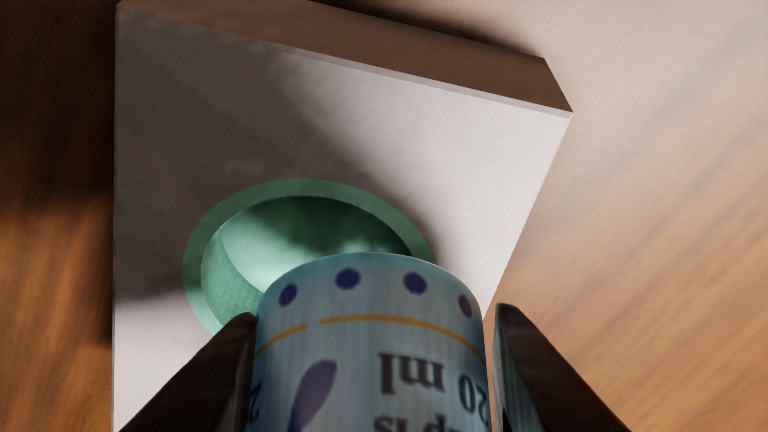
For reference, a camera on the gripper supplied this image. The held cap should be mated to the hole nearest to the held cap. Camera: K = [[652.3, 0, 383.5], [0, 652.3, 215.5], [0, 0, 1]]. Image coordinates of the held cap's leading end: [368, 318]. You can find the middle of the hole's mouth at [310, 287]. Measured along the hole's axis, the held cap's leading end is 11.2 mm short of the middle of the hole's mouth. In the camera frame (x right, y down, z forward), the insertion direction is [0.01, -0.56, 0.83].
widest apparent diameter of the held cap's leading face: 224 px
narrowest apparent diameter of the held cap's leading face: 127 px
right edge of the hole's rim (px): [418, 298]
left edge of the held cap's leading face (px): [256, 311]
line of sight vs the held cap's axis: 56 degrees
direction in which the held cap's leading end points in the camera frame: [-0.01, -0.73, 0.68]
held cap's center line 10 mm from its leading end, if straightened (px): [366, 366]
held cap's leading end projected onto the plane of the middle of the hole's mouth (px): [370, 272]

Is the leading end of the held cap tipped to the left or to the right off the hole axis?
left

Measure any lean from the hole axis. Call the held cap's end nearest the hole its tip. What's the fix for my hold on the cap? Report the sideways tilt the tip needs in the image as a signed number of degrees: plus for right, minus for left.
3°

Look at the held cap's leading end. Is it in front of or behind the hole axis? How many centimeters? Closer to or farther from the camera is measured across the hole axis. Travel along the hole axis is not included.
0.47 cm in front

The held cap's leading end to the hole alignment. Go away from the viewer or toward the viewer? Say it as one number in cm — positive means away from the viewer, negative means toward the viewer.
0.47

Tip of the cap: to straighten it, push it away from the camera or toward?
Away

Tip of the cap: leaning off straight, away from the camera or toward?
Toward
